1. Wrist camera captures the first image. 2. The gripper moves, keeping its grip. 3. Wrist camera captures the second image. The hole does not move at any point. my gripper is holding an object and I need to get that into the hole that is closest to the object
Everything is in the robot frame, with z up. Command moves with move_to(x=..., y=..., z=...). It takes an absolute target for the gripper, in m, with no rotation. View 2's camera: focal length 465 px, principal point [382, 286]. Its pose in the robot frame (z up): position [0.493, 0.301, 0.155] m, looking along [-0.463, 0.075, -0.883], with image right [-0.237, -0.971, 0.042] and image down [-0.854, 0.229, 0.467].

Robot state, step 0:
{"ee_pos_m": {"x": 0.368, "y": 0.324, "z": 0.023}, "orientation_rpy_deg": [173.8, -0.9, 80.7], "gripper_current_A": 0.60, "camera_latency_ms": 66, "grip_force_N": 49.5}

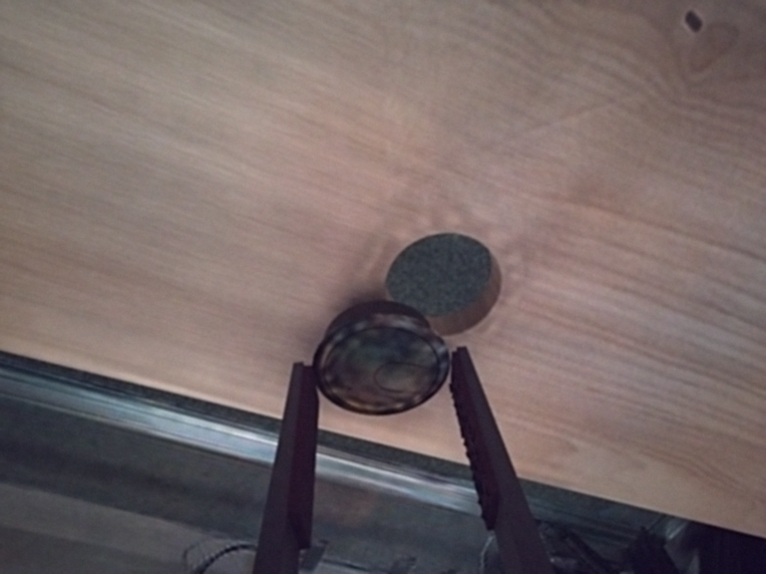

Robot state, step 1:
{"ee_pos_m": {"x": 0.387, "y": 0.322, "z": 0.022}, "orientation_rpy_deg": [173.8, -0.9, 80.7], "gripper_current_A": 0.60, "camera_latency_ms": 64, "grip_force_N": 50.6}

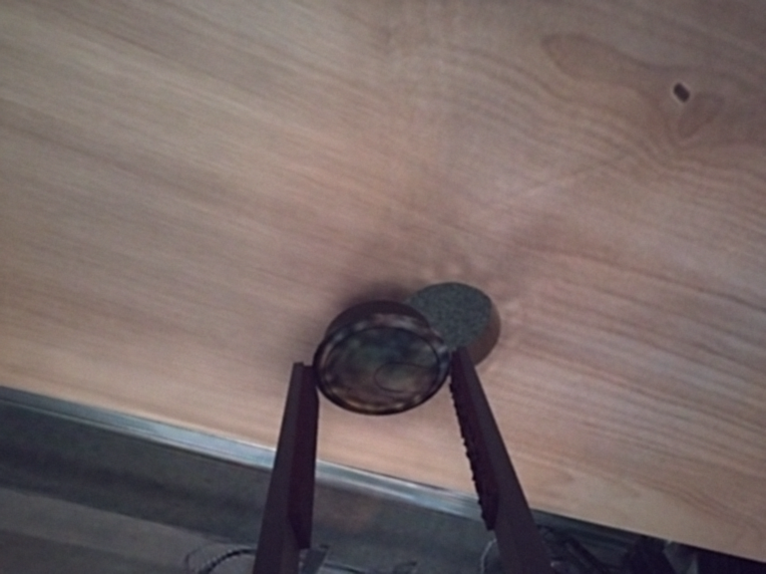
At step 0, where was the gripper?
{"x": 0.368, "y": 0.324, "z": 0.023}
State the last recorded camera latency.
64 ms
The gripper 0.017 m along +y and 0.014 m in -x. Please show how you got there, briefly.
Now at {"x": 0.387, "y": 0.322, "z": 0.022}
Move by {"x": -0.014, "y": 0.017, "z": 0.000}
x: 0.387 - 0.014 = 0.373
y: 0.322 + 0.017 = 0.339
z: 0.022 + 0.000 = 0.022
=> move_to(x=0.373, y=0.339, z=0.022)
